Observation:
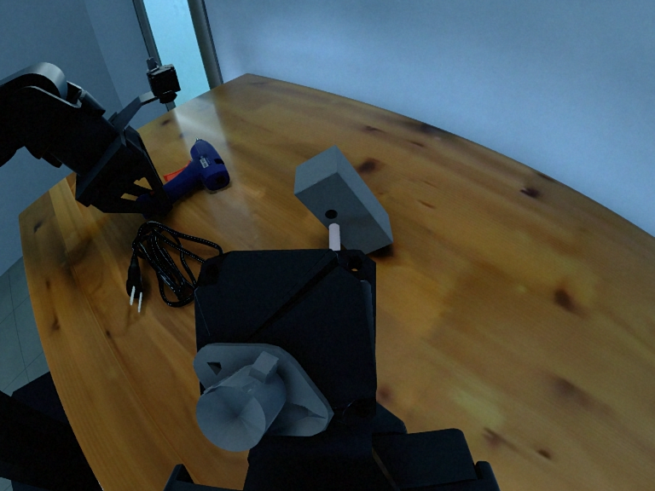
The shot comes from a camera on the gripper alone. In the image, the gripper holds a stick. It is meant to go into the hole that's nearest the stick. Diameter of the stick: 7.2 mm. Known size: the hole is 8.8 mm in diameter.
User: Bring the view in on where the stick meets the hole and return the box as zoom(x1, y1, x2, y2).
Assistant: zoom(280, 180, 380, 280)
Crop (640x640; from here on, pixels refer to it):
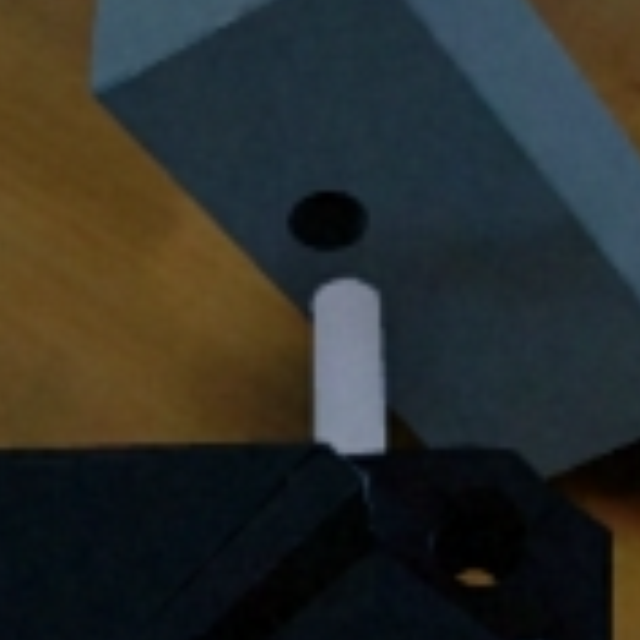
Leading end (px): (346,298)
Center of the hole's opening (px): (328,221)
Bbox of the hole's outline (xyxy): [287, 191, 368, 250]
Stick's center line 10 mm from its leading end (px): (348,373)
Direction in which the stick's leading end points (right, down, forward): [-0.01, -0.82, 0.57]
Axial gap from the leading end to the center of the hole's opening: 5.7 mm
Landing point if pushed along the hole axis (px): (344,261)
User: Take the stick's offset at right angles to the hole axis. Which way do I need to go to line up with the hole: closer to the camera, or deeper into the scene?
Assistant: Closer to the camera.
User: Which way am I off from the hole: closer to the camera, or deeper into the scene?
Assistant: Deeper into the scene.
